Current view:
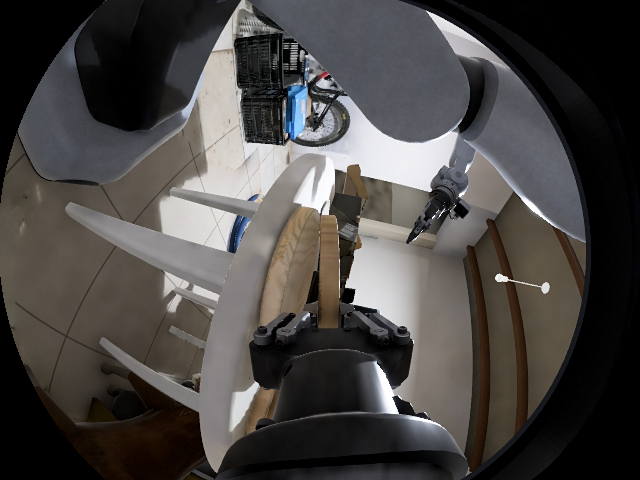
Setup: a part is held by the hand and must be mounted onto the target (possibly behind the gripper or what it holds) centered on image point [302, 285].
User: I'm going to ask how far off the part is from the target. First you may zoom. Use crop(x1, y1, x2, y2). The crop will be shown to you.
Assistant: crop(150, 200, 430, 480)
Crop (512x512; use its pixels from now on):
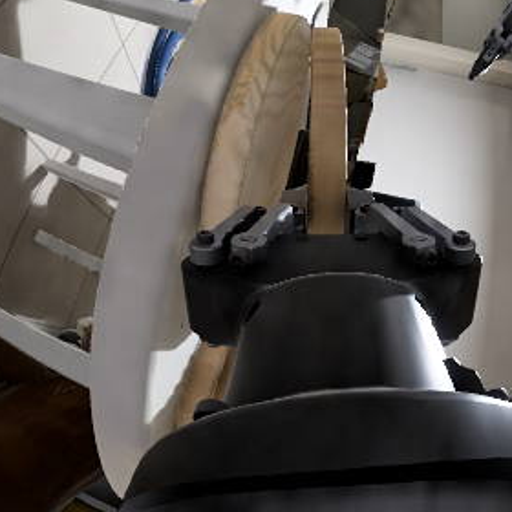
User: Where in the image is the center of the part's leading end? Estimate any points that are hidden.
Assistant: (309, 165)
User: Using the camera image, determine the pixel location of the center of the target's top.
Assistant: (278, 156)
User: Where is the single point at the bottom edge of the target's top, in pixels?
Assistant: (247, 286)
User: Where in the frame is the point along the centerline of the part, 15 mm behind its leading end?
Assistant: (329, 165)
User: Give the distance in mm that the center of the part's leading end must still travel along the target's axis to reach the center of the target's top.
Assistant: 23 mm
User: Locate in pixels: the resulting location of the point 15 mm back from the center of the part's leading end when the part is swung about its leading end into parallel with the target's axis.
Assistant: (328, 169)
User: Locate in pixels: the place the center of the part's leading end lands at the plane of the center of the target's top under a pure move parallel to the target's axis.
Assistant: (280, 158)
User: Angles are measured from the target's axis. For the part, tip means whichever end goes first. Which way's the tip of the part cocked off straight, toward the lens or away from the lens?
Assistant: Toward
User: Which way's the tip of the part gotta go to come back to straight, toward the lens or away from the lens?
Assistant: Away
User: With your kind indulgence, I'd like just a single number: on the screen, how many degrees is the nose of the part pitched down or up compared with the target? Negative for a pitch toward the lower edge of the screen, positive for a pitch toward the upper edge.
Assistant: -12°
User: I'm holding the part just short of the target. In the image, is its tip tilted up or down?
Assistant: Down
